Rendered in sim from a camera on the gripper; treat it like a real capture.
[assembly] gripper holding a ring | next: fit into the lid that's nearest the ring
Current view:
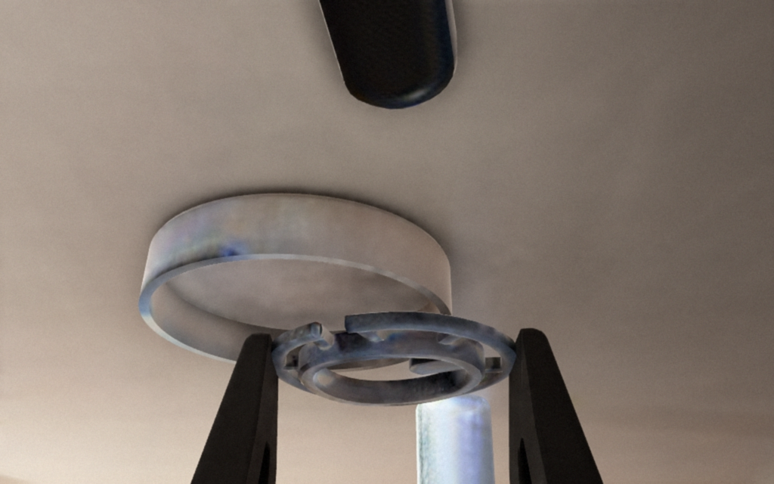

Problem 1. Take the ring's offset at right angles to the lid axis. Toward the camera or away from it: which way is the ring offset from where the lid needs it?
Away
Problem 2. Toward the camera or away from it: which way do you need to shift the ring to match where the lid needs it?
Toward
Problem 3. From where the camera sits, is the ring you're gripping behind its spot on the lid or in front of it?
Behind
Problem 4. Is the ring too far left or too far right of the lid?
right
